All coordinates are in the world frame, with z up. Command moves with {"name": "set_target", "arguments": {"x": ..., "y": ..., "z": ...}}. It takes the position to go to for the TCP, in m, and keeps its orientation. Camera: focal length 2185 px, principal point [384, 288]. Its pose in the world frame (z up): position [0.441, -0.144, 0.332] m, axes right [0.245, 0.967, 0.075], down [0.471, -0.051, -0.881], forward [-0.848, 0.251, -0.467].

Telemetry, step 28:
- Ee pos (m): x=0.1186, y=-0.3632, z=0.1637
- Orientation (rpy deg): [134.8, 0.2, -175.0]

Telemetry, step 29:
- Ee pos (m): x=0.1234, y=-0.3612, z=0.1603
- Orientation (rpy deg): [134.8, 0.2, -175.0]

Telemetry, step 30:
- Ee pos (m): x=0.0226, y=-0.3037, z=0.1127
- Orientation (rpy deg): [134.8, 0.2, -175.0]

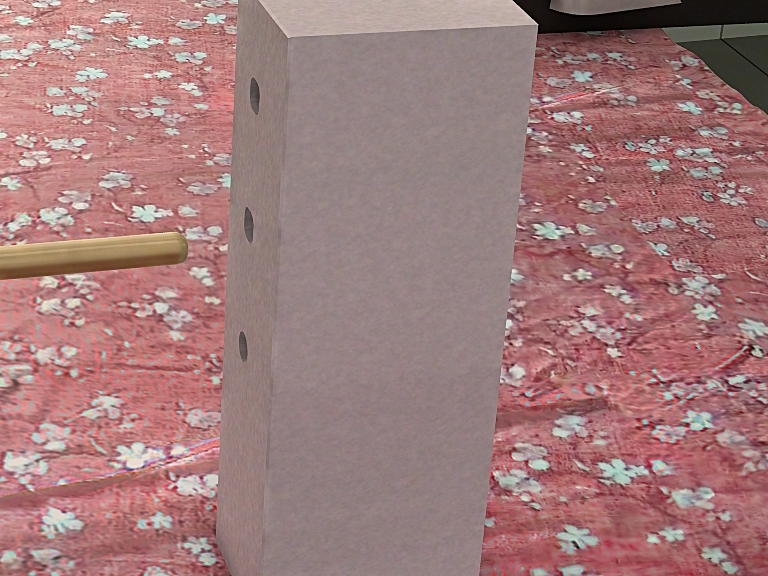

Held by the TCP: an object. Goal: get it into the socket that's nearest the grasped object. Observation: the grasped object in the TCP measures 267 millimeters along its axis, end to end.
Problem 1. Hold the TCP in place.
{"name": "set_target", "arguments": {"x": 0.0226, "y": -0.3037, "z": 0.1127}}
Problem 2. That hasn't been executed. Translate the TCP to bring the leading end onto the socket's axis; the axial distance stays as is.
{"name": "set_target", "arguments": {"x": 0.0224, "y": -0.3037, "z": 0.1170}}
